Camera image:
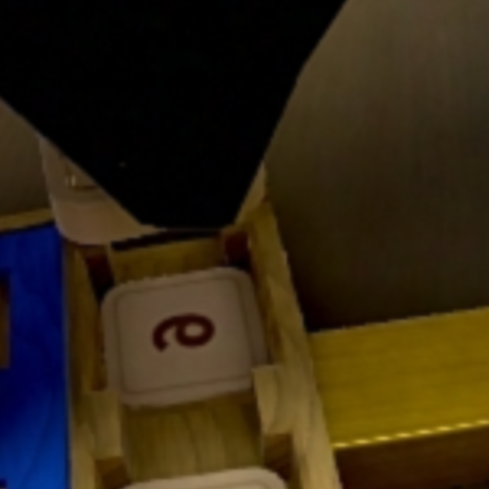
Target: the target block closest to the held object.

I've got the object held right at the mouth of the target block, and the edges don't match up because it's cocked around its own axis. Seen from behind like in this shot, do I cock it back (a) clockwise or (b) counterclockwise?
a
